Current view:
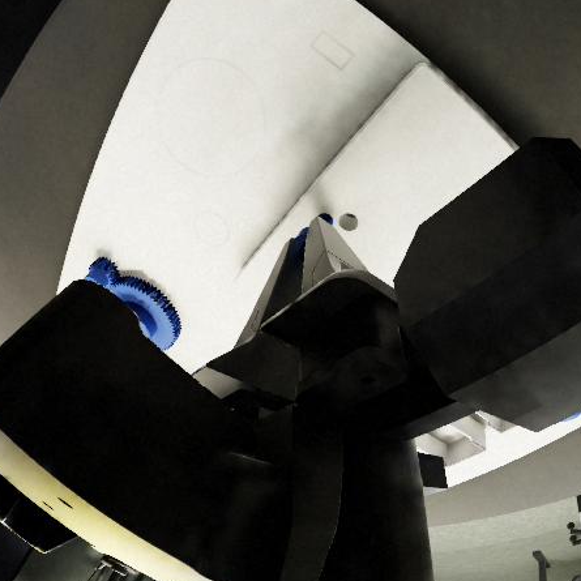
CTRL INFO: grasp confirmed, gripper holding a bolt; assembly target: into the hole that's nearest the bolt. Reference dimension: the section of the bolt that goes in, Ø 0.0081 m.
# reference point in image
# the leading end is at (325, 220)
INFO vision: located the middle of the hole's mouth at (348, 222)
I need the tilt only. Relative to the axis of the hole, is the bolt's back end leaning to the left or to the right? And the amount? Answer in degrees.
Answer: Hard to tell from this view: somewhere between 35° left and 2° right. I'd look again from closer, or from another side.
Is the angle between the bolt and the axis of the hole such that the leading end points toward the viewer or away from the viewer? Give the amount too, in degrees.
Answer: Hard to tell from this view: probably between 23° toward and 13° away. A closer look or another angle would help.
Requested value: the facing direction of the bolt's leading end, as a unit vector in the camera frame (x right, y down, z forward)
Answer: [0.27, -0.42, 0.87]
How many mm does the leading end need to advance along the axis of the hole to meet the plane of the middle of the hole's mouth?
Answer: 2 mm
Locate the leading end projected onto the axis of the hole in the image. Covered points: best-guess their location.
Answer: (347, 224)
